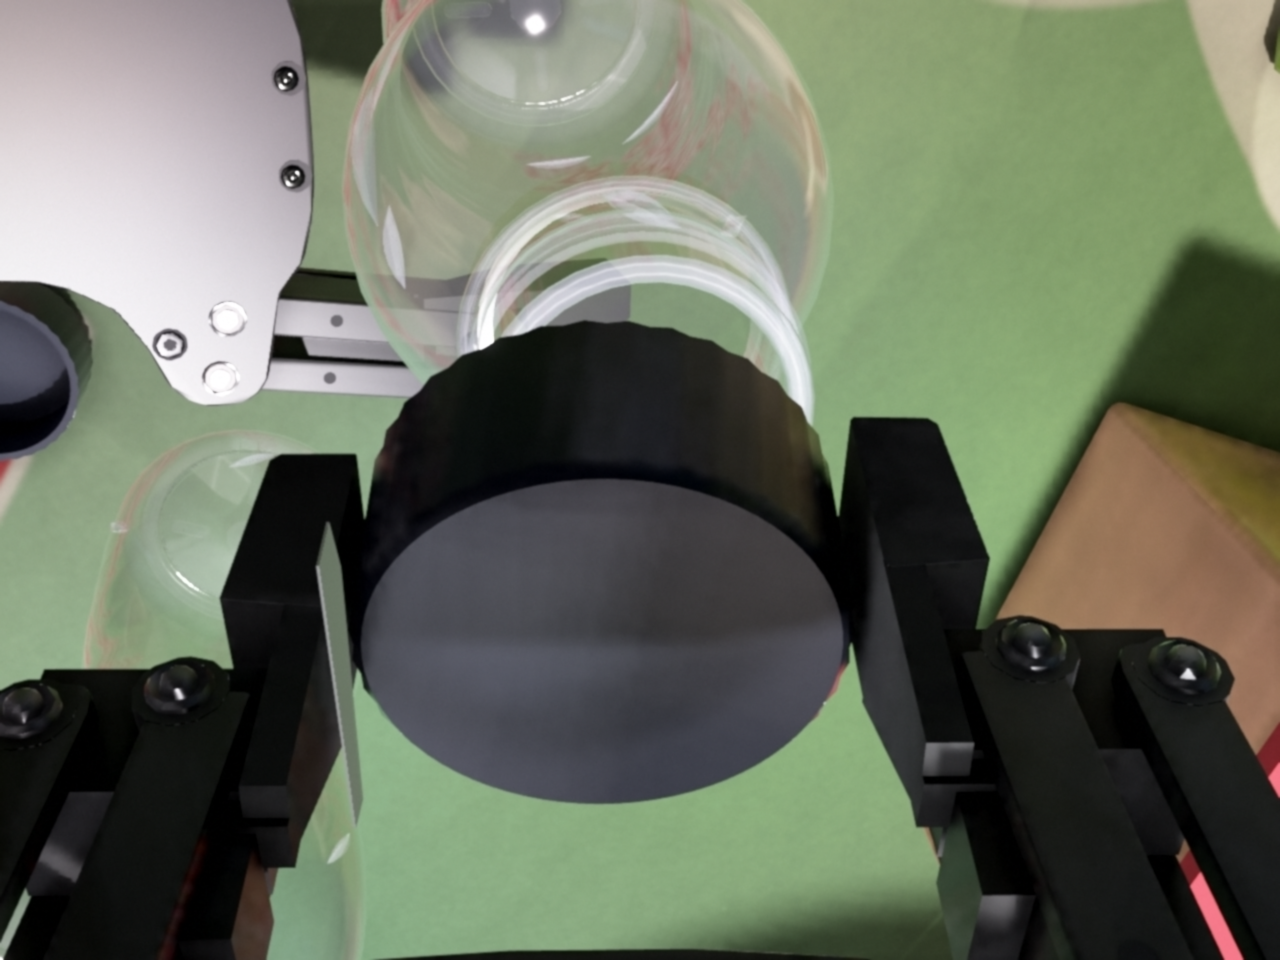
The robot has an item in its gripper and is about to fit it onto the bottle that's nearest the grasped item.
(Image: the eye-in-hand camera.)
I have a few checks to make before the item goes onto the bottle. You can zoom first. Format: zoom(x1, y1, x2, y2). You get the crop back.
zoom(250, 0, 1020, 770)
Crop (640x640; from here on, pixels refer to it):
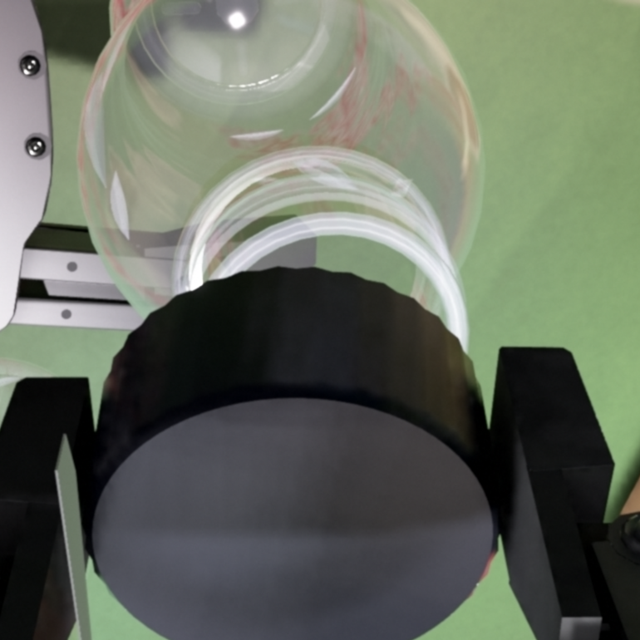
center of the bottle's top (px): (332, 351)
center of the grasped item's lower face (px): (292, 421)
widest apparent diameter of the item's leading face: 381 px
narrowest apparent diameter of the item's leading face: 281 px
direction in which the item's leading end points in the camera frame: [-0.02, -0.66, 0.75]
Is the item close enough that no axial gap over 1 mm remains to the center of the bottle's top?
no
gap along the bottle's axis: 16.2 mm
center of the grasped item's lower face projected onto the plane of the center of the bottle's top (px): (278, 353)
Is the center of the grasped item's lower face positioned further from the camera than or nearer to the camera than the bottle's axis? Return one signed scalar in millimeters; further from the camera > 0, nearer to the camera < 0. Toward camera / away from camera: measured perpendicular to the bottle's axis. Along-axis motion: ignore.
-1.4
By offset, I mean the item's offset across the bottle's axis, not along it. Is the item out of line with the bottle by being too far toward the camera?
Yes
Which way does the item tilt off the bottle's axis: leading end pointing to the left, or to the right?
right
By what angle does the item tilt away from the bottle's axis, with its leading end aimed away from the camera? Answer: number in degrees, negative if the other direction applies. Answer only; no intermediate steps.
-11.6
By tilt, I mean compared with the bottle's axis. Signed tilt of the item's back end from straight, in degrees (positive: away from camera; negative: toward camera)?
+11.6°
